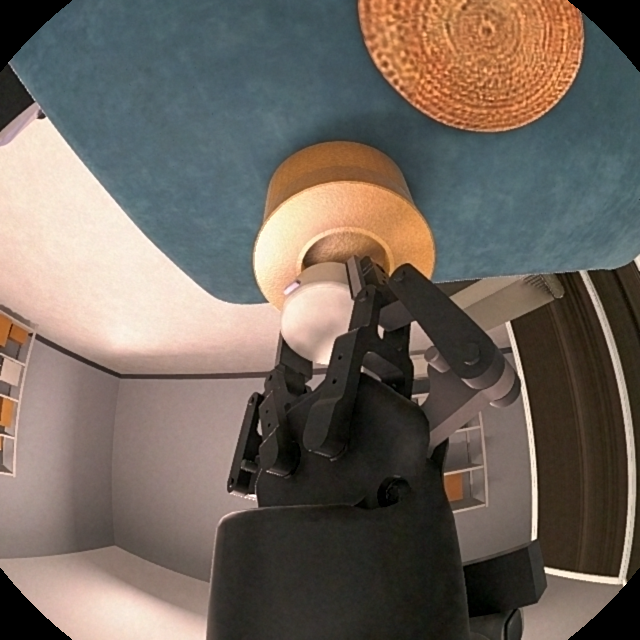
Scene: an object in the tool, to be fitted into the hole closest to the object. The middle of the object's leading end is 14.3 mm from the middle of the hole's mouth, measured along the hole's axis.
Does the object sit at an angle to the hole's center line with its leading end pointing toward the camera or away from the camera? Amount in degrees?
away, 12 degrees

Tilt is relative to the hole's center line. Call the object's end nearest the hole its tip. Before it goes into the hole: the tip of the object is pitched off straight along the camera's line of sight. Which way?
Away from the lens

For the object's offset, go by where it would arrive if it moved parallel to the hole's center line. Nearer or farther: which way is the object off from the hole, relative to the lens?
Farther

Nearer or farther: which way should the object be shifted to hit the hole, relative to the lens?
Nearer

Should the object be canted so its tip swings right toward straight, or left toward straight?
Left

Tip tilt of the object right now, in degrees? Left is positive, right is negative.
-5°

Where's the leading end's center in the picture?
[332, 303]

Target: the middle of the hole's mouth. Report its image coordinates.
[345, 270]

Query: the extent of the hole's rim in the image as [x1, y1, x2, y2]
[300, 231, 390, 303]

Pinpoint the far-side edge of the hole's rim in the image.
[347, 303]

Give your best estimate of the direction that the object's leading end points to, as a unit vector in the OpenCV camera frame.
[0.12, -0.56, 0.82]

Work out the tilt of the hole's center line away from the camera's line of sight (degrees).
36 degrees

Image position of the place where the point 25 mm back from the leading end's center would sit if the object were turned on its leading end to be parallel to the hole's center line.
[333, 334]

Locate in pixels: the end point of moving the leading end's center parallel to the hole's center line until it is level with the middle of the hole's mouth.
[331, 288]
